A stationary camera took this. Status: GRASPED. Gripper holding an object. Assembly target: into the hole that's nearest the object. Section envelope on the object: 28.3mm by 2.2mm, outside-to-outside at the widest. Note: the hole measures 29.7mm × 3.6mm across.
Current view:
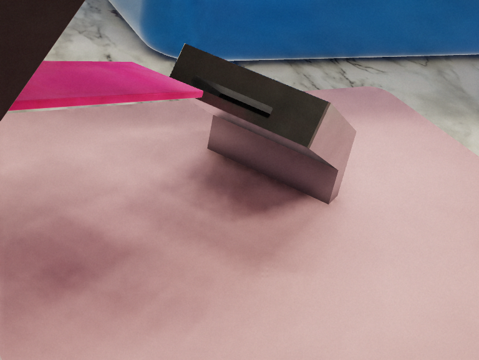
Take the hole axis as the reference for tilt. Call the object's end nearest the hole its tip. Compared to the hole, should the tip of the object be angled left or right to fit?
Left.
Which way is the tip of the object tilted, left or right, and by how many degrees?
Right, 10 degrees
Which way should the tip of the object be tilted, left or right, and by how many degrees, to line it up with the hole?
Left, 10 degrees
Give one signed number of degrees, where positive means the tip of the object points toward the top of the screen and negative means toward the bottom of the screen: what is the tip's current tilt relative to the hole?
15
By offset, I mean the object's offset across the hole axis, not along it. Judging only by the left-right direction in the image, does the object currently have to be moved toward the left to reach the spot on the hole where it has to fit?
No
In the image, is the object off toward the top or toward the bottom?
Top
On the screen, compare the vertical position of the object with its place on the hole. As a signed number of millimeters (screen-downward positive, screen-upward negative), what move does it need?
+3.6 mm
